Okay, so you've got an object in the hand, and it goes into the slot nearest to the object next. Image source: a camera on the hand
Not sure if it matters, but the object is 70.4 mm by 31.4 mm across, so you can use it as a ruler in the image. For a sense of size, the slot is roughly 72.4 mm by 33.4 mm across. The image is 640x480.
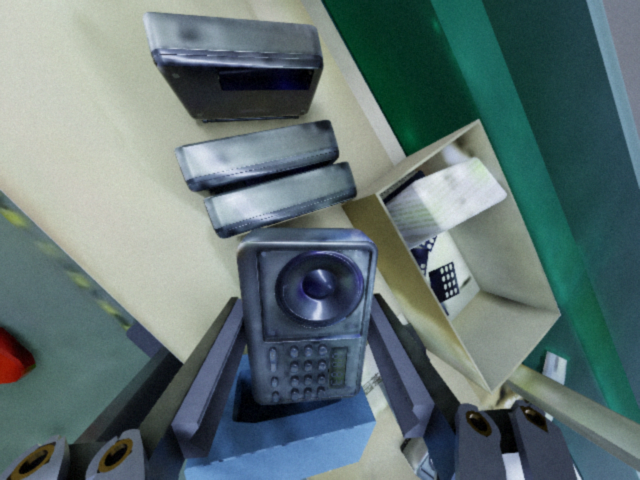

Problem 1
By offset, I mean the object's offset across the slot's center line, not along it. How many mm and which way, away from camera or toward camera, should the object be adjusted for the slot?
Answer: 1.9 mm toward the camera.
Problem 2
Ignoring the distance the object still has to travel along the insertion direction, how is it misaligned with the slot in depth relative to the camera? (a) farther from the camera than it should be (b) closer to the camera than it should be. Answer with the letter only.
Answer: a
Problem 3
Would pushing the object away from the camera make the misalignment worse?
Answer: Yes
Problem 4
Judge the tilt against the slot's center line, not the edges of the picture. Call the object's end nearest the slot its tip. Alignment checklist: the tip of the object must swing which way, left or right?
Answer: left
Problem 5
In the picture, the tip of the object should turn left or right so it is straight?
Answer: left
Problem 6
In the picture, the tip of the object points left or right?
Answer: right
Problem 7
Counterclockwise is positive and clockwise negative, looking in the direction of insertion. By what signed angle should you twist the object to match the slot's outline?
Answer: +9°
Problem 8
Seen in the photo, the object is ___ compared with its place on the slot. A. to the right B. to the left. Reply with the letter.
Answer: A
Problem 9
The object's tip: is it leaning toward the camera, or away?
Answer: toward
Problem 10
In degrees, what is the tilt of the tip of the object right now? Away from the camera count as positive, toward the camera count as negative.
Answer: -3°
